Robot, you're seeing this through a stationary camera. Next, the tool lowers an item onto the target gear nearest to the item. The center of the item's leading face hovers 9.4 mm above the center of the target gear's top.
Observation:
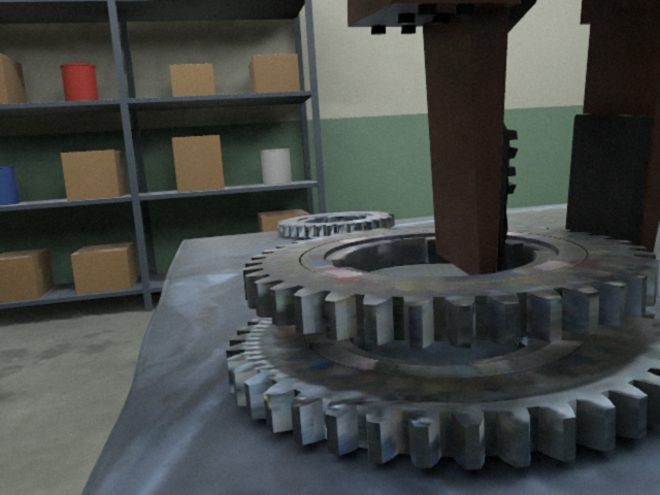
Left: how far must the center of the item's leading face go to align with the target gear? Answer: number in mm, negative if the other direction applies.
0.0
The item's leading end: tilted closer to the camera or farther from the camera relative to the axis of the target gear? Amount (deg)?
1 deg farther
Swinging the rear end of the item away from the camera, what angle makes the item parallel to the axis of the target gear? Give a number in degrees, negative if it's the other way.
1
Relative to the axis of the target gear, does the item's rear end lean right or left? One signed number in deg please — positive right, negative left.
1
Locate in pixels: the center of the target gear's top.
(438, 323)
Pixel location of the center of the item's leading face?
(437, 287)
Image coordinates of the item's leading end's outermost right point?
(633, 284)
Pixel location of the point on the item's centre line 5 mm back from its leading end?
(436, 267)
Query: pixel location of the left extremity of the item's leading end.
(263, 289)
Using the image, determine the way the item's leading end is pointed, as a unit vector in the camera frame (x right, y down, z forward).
[0.06, 0.98, 0.17]
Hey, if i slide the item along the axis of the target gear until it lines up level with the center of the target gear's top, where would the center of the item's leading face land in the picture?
(438, 323)
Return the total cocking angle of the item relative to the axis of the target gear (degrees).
1
